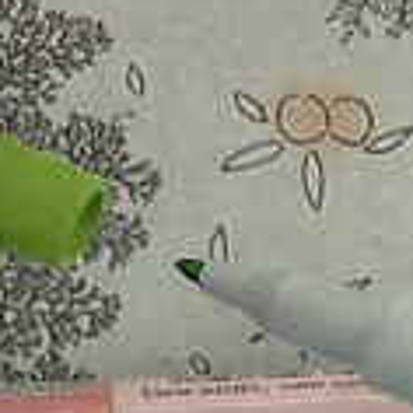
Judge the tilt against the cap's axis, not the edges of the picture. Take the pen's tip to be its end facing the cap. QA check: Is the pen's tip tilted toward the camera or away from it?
The tip is tilted 13° away from the camera.

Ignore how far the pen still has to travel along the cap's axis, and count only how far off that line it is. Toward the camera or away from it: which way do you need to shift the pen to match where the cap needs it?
Away

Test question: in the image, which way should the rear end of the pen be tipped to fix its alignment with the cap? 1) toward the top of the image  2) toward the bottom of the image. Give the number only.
2

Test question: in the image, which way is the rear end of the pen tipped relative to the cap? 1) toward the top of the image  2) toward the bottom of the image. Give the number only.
1
